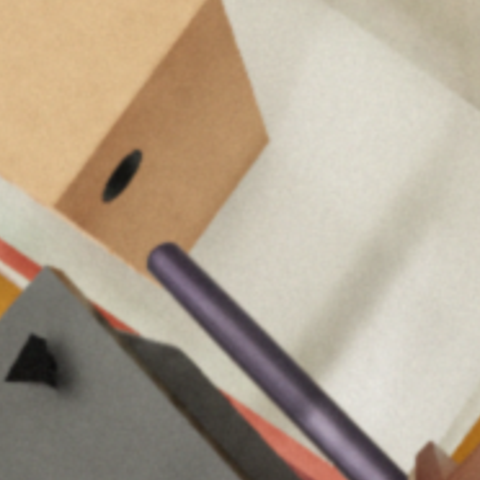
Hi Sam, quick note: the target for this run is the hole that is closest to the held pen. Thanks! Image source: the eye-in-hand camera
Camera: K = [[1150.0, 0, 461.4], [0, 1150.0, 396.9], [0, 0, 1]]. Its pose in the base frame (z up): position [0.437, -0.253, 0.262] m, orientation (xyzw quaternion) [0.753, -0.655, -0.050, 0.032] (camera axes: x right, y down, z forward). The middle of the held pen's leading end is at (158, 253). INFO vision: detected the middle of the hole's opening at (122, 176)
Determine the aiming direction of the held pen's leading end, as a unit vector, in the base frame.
[0.55, 0.79, -0.26]
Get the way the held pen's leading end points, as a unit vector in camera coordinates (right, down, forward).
[-0.70, -0.69, 0.21]
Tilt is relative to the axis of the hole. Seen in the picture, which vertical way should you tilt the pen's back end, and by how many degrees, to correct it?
Up, 9.8°
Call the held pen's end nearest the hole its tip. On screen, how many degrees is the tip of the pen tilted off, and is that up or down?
9.8°, up
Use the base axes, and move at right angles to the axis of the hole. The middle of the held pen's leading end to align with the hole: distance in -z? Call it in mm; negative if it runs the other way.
0.9
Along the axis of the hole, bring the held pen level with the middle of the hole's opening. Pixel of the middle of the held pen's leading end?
(97, 211)
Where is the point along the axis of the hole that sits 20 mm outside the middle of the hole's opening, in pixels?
(224, 248)
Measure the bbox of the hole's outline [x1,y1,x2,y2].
[104, 153, 139, 199]
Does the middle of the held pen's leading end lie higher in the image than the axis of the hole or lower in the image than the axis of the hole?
Lower
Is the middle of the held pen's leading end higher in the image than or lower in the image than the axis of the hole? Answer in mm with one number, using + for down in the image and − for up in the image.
6.8
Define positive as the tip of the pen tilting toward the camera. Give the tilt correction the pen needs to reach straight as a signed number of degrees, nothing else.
14.1
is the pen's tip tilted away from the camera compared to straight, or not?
yes
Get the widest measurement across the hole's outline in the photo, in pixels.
55
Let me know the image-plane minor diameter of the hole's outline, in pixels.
17
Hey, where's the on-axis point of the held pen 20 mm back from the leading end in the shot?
(240, 336)
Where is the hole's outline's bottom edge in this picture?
(106, 199)
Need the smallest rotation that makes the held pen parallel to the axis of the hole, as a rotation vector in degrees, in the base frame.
[14, -7, 8]
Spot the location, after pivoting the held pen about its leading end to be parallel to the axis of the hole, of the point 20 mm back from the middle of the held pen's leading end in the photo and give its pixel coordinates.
(261, 324)
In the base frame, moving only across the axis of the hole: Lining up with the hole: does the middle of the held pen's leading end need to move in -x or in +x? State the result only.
+x
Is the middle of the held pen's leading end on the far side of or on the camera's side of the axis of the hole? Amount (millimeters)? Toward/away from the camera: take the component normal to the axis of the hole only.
0.1 mm to the far side
